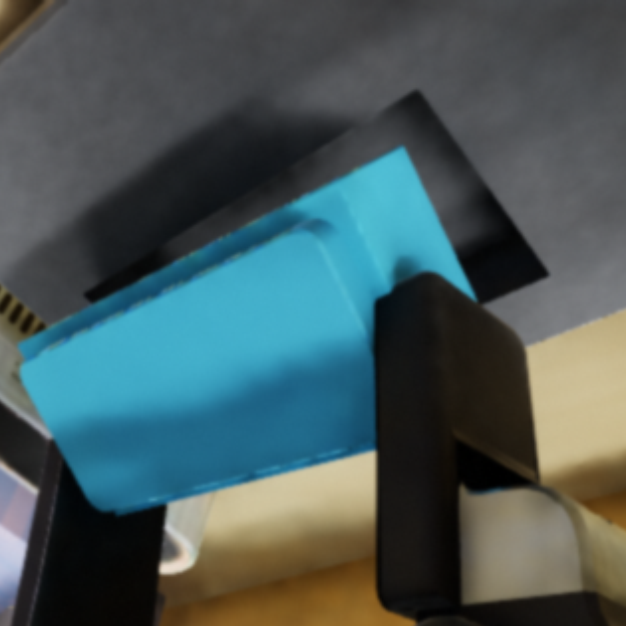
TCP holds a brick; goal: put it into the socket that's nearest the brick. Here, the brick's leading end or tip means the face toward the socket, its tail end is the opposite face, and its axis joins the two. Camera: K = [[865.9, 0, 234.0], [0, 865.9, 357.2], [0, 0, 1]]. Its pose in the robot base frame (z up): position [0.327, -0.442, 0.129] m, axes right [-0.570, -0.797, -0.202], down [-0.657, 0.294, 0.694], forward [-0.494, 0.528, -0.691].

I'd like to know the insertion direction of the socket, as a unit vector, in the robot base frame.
[0.00, 0.00, -1.00]
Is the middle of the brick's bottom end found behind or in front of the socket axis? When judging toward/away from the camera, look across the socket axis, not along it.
in front
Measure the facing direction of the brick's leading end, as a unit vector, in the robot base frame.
[-0.42, -0.14, -0.90]
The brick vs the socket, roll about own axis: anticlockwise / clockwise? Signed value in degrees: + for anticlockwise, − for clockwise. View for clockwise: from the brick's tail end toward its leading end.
-1
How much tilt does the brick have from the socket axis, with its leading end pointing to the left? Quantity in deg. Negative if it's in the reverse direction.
-23
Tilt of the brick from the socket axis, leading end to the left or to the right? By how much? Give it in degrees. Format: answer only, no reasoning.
right, 23°
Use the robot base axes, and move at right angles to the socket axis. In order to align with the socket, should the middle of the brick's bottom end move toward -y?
yes
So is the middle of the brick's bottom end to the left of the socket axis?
yes
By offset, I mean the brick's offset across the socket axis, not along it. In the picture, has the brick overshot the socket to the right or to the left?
It has overshot to the left.
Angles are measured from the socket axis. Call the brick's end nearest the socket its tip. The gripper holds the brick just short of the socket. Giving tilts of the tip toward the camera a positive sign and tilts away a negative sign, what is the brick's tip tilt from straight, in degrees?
-13°
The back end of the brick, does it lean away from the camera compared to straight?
No
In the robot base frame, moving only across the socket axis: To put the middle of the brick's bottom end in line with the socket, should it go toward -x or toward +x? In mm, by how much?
-x, 2.1 mm
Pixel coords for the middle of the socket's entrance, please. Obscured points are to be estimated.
[297, 285]
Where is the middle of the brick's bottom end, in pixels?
[272, 329]
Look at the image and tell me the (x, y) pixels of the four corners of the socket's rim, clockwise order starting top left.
[81, 294], [417, 88], [551, 275], [216, 418]
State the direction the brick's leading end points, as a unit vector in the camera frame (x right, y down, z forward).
[0.53, -0.39, 0.76]
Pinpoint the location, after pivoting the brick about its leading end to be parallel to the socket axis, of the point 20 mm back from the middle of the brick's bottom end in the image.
[247, 427]
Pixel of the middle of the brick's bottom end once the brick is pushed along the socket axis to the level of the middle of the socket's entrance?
[285, 278]
